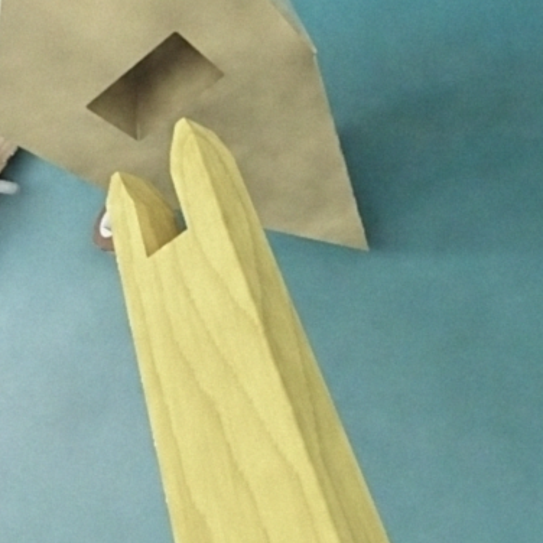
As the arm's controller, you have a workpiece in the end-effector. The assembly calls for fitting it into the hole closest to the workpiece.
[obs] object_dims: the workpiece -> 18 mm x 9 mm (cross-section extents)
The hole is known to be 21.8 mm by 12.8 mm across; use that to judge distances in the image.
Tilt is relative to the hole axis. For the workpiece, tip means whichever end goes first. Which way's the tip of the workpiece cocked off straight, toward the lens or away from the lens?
Toward
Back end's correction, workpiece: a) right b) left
b
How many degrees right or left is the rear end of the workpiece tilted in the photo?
9° right.
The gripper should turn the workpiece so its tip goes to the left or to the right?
So the tip goes to the right.
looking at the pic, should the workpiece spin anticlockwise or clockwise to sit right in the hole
clockwise
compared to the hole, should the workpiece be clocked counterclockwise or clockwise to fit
clockwise
